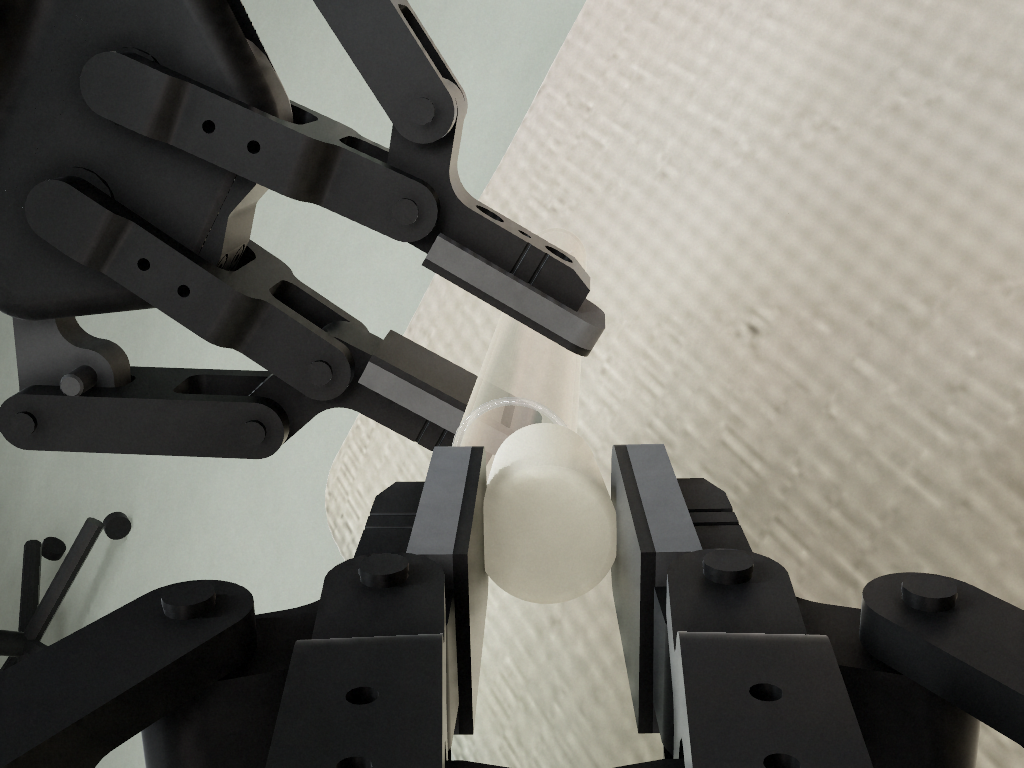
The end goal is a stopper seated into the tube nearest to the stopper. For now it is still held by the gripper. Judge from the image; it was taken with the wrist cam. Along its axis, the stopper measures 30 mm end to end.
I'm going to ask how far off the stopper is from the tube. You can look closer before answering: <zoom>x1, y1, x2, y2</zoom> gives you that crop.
<zoom>410, 400, 710, 700</zoom>
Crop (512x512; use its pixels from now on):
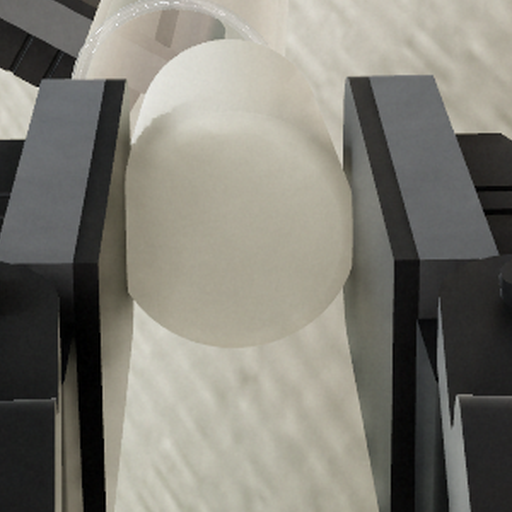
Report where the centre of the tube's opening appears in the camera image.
(176, 100)
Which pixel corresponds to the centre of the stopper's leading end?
(229, 122)
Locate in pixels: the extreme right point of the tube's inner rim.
(268, 116)
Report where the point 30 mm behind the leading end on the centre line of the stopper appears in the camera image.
(234, 236)
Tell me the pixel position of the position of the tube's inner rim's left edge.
(84, 83)
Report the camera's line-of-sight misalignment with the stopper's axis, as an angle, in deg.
17°
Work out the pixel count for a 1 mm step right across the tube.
10.6
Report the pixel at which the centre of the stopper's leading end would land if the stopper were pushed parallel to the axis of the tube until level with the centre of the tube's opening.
(232, 97)
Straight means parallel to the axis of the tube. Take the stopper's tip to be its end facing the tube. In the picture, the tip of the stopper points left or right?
left
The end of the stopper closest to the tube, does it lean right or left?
It leans left.
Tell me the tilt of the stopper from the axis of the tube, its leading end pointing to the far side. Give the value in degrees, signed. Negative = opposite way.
3
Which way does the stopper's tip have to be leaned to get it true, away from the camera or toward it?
Toward
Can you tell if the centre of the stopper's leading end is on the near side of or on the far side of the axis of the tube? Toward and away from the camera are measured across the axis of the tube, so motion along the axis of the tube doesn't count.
near side
